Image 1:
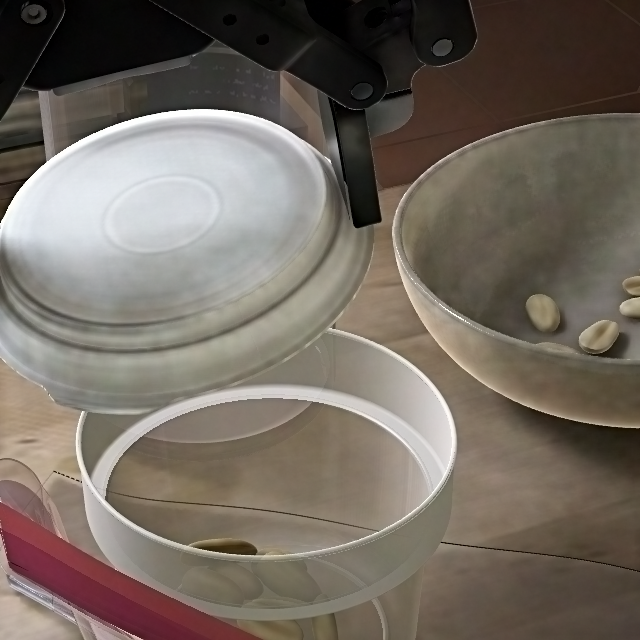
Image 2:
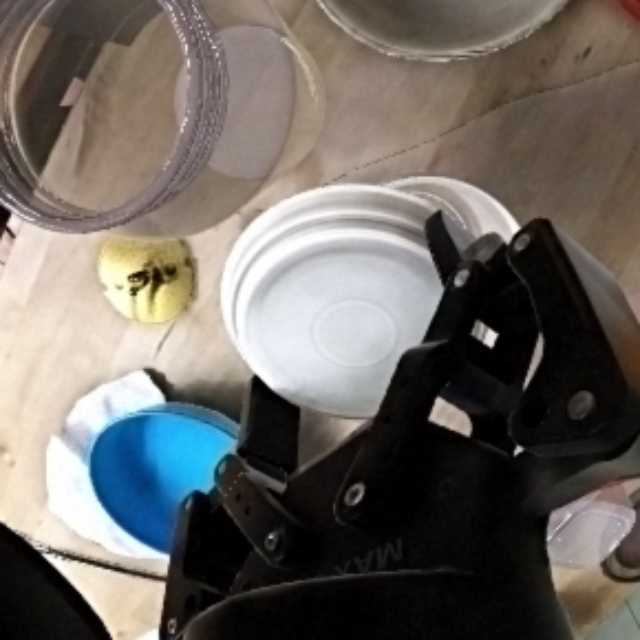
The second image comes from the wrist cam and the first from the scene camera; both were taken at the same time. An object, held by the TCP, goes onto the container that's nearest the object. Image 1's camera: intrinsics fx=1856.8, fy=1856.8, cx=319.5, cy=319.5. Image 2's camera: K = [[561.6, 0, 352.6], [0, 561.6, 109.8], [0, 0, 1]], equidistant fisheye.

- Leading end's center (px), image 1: [173, 263]
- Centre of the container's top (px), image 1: [265, 429]
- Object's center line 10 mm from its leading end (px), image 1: [164, 232]
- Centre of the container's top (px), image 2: [426, 286]
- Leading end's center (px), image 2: [357, 314]
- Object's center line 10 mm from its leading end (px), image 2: [356, 330]
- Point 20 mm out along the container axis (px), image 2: [432, 302]
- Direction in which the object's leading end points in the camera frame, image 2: [0.04, -0.21, 0.98]
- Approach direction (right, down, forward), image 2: [0.02, 0.01, 1.00]
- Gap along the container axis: 36.0 mm
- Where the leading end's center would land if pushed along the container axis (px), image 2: [358, 284]
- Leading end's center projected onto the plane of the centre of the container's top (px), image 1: [179, 386]
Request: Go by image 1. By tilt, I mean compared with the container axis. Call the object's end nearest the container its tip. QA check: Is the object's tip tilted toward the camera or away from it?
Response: The tip is tilted 8.7° away from the camera.
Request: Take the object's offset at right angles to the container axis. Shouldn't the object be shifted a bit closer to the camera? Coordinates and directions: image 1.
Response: Yes
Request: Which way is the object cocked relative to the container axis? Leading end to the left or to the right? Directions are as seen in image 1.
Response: Right
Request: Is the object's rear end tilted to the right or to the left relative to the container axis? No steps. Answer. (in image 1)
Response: Left
